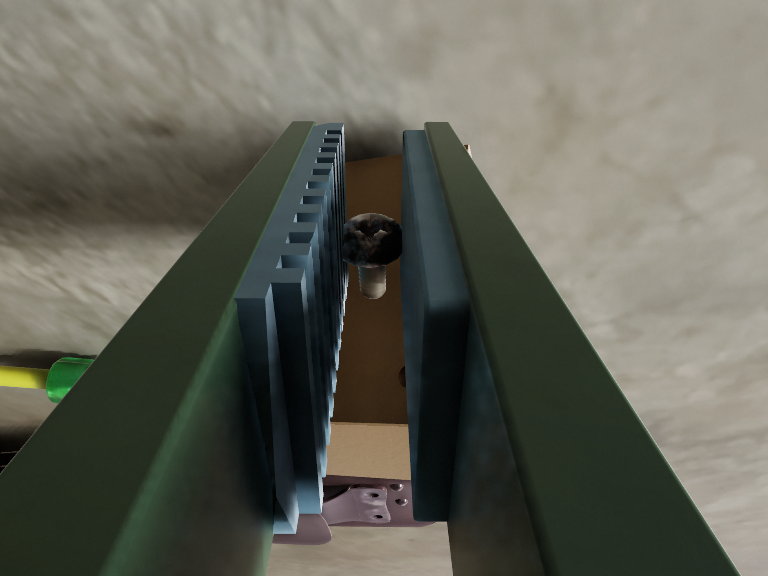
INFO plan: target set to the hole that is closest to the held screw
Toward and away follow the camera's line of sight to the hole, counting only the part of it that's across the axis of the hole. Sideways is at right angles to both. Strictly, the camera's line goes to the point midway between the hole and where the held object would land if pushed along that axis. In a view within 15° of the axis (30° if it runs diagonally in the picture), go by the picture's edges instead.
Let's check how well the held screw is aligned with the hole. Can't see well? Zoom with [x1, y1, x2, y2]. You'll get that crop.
[230, 170, 510, 450]
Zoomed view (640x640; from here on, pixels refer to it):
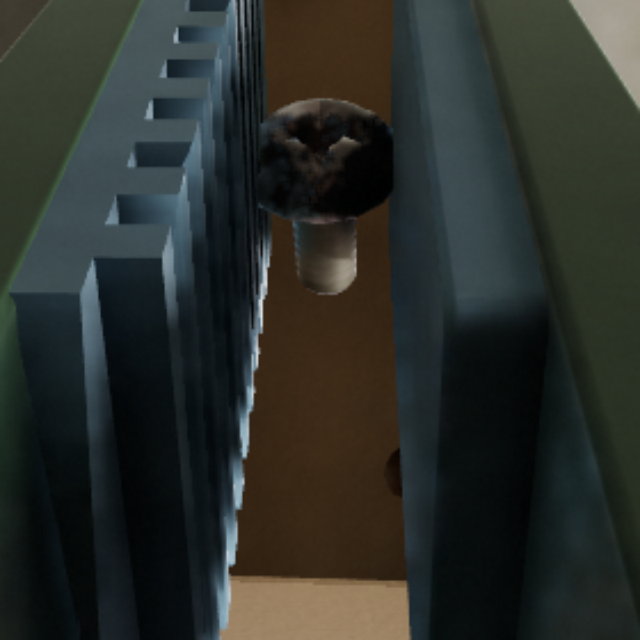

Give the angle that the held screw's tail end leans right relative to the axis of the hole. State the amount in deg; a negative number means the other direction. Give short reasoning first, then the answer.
Leading end at (327, 274)
10 mm back along its center line: (321, 172)
If it were straight, that would be at (279, 176)
The difference has a component of 40.0 px right
At about 15.66 px/mm, that's 40.0 / 15.66 = 2.6 mm
Its tail end leans asin(2.6 / 10) = 15° that way, so its leading end points left
Answer: 15

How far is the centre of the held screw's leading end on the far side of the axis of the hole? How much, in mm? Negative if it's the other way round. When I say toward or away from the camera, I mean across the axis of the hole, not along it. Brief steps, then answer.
Leading end at (327, 274), hole at (416, 469)
Gap along the axis ≈ 24.0 mm
Pushed straight in, it lands at (413, 453)
Its miss has a component of 15.7 px farther from the camera
Scale that way ≈ 9.97 px/mm
Offset = 15.7 / 9.97 = 1.6 mm
Answer: 1.6

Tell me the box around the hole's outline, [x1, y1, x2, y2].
[384, 440, 449, 499]

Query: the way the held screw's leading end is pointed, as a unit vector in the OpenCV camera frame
[0.02, 0.66, 0.75]
